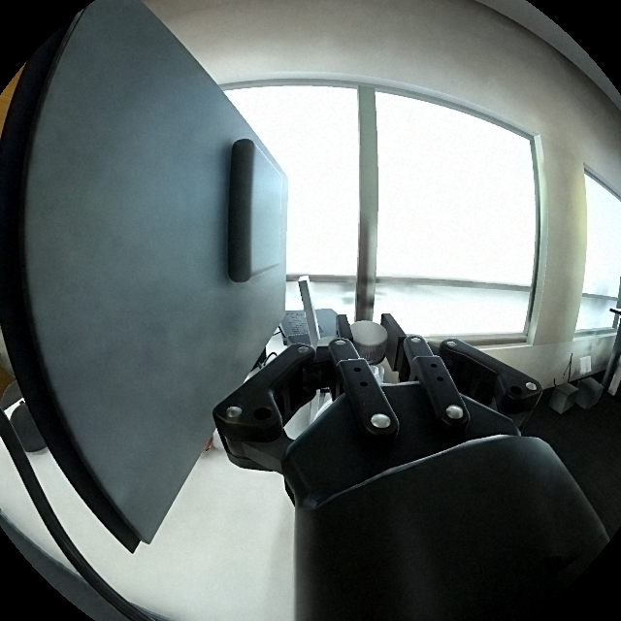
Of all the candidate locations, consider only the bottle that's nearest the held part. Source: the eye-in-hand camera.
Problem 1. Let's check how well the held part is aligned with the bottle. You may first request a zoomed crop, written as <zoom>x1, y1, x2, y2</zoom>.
<zoom>320, 300, 420, 400</zoom>
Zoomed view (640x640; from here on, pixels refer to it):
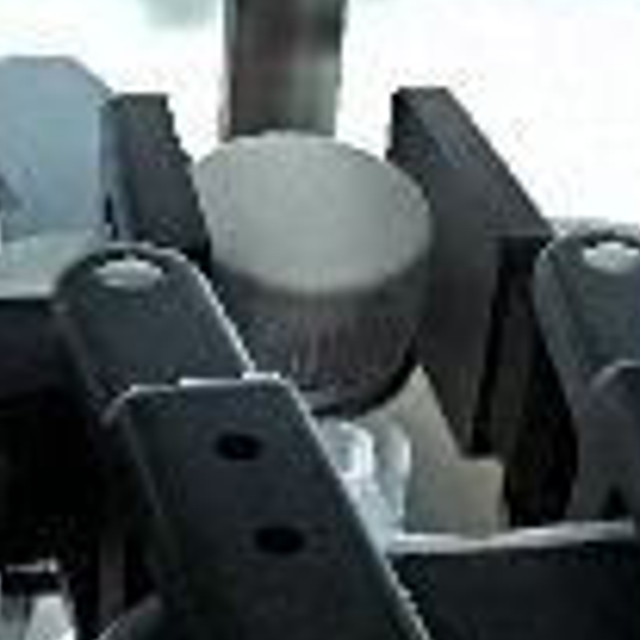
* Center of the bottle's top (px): [273, 444]
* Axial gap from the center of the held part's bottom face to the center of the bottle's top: 0.0099 m
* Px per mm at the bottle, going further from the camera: 4.4
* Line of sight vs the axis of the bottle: 64°
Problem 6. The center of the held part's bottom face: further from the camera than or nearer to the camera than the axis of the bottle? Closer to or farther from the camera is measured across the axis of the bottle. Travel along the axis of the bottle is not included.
Further
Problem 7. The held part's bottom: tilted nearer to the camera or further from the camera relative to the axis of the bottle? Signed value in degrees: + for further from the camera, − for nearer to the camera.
18
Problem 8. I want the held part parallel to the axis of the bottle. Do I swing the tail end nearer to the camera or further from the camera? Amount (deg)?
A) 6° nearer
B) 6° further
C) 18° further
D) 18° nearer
C
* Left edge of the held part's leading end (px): [150, 318]
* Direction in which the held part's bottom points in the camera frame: [0.01, 0.85, 0.53]
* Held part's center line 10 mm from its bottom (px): [296, 257]
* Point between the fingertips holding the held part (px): [272, 174]
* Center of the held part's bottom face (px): [285, 335]
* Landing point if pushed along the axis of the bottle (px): [276, 423]
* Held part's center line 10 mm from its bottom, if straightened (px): [293, 241]
